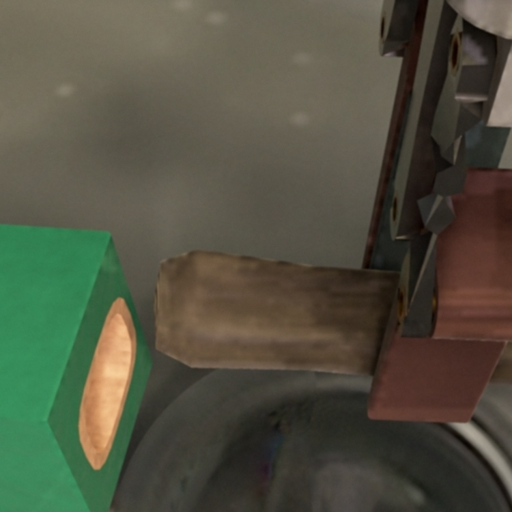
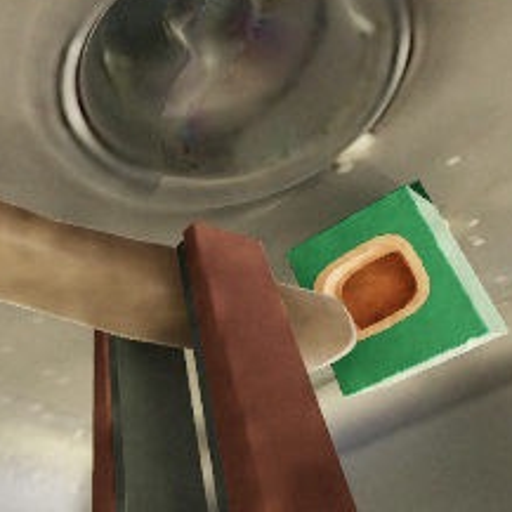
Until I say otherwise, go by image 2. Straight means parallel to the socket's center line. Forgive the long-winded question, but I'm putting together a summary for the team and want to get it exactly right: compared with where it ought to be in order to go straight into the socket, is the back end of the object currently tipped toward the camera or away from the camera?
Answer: Away
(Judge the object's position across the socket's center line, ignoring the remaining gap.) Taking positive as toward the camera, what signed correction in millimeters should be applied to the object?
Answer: +8 mm
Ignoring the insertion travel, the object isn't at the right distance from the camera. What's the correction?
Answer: Bring it closer to the camera.
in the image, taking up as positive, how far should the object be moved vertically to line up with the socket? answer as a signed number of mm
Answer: +15 mm
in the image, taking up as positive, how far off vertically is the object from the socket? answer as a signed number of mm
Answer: -15 mm
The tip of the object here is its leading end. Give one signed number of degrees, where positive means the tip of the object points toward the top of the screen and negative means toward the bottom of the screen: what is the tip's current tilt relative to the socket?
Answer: -8
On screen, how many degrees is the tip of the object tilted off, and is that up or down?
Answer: 8°, down
